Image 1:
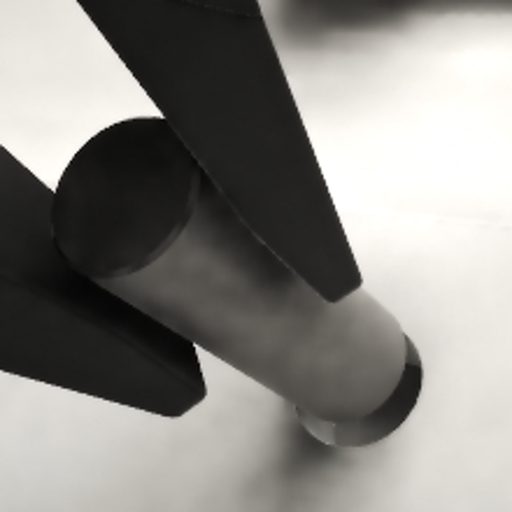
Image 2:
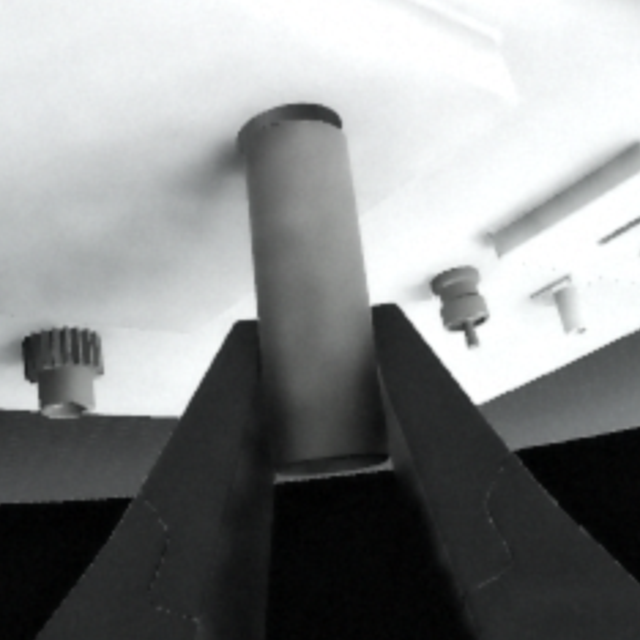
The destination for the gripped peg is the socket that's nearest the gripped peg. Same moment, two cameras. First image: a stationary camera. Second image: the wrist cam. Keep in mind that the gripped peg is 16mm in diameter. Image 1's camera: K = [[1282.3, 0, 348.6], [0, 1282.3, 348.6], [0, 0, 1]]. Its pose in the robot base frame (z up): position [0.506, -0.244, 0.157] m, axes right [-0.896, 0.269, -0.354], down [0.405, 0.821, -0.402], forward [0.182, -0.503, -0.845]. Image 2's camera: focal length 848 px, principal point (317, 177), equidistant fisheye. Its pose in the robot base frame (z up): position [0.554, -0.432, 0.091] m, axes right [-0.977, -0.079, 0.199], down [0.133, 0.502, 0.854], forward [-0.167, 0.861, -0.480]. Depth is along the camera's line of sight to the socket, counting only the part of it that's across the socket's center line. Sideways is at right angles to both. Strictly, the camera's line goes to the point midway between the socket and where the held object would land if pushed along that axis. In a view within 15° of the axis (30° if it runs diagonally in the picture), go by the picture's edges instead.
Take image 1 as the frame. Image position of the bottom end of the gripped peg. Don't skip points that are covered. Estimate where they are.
(347, 360)
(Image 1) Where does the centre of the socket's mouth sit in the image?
(356, 382)
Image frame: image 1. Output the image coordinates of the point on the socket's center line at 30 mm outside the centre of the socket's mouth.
(256, 273)
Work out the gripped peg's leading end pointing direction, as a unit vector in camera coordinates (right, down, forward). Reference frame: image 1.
[0.41, 0.31, 0.86]
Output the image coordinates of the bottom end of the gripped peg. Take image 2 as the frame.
(295, 144)
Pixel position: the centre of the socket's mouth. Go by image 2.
(289, 135)
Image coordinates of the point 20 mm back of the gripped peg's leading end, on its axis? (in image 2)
(308, 265)
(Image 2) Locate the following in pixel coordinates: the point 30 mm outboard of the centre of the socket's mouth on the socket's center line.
(328, 311)
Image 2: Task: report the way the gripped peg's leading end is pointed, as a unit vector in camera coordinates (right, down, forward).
[-0.11, -0.89, 0.44]
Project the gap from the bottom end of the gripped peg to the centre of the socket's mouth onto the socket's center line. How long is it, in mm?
2.9 mm
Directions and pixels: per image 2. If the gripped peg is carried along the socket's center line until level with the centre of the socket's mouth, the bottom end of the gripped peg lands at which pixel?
(292, 128)
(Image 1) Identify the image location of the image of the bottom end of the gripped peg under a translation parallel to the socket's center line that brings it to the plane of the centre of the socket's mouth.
(355, 369)
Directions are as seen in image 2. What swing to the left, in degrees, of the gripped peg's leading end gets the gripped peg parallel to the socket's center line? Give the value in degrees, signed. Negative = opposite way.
6
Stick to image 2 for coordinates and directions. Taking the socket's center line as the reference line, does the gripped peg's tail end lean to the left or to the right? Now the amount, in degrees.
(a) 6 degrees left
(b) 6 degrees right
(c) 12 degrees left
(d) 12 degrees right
a
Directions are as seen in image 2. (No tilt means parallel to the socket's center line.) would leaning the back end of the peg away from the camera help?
no
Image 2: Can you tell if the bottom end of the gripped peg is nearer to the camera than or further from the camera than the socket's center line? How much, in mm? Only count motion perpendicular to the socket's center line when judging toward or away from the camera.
1.7 mm nearer
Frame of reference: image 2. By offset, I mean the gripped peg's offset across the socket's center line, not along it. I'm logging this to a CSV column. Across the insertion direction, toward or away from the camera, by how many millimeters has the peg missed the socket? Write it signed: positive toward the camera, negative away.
1.7
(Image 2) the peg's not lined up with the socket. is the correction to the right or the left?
to the left
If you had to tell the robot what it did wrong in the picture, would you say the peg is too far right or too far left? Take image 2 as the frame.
I'd say it's too far right.
